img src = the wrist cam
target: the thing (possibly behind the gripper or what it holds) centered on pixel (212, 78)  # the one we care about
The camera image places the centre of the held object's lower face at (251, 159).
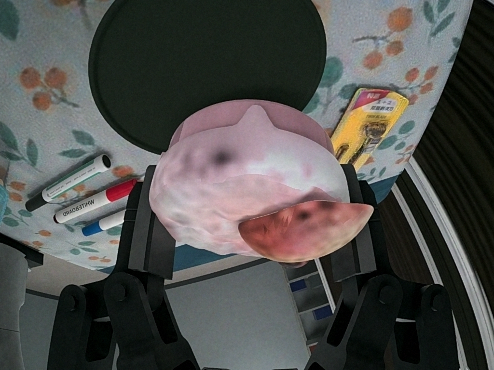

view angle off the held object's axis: 53.3°
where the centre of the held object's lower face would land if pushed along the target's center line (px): (241, 128)
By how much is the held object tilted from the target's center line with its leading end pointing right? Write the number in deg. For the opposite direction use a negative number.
+17.0
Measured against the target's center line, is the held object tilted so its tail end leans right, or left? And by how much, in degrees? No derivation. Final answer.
17.0° left
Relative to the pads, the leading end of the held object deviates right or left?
right
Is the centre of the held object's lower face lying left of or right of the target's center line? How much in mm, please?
4.5 mm right
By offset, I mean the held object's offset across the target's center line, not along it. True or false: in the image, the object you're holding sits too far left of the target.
False
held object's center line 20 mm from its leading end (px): (249, 207)
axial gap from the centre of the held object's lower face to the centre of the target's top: 17.4 mm
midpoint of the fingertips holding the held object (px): (250, 181)
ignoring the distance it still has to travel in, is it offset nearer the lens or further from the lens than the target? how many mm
further from the lens, 28.5 mm
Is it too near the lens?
No
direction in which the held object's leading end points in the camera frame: [0.05, -0.86, 0.51]
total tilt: 17.1°
